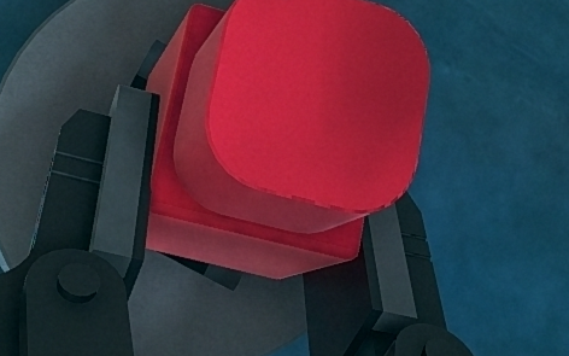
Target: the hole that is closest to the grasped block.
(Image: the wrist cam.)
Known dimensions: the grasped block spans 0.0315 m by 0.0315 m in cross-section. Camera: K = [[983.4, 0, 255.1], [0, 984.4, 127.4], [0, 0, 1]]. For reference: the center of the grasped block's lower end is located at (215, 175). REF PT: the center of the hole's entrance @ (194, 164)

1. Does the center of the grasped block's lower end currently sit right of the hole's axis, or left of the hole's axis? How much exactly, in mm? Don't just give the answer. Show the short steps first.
Leading end at (215, 175), hole at (194, 164)
Gap along the axis ≈ 6.2 mm
Pushed straight in, it lands at (207, 177)
Its miss has a component of 13.3 px right
Scale that way ≈ 5.29 px/mm
Offset = 13.3 / 5.29 = 2.5 mm
Answer: 2.5 mm right
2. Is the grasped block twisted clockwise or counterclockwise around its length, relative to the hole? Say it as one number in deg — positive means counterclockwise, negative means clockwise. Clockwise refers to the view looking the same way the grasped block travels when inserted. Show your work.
Across its leading end, its midline runs from (130, 153) to (298, 195)
Matched to the hole, that would run from (137, 133) to (291, 215)
So it's rolled about 14° counterclockwise
Answer: 14
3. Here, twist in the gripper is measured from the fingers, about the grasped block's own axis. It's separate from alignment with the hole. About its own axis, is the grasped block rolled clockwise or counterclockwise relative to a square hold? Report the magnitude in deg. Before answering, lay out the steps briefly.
Across its leading end, its midline runs from (130, 153) to (298, 195)
Square in the fingers, that would run from (130, 154) to (298, 194)
So it's rolled about 1° clockwise
Answer: 1° clockwise
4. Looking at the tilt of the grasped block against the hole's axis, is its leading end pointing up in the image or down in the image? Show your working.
Leading end at (215, 175)
50 mm back along its center line: (303, 107)
If it were straight, that would be at (304, 142)
The difference has a component of 34.9 px up in the image
At about 7.57 px/mm, that's 34.9 / 7.57 = 4.6 mm
Its tail end leans asin(4.6 / 50) = 5° that way, so its leading end points down in the image
Answer: Down
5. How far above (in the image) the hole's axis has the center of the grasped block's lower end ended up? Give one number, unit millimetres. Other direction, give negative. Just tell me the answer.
-2.4
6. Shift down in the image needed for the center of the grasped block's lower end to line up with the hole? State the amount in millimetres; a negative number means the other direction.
-2.4
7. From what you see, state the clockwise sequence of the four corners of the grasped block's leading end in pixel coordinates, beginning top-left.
(149, 70), (312, 114), (282, 280), (109, 240)
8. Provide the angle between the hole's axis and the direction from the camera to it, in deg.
13
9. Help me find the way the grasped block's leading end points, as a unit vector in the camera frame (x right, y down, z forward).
[-0.27, 0.22, 0.94]
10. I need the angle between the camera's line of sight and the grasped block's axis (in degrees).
17
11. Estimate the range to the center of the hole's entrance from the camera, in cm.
18.2 cm
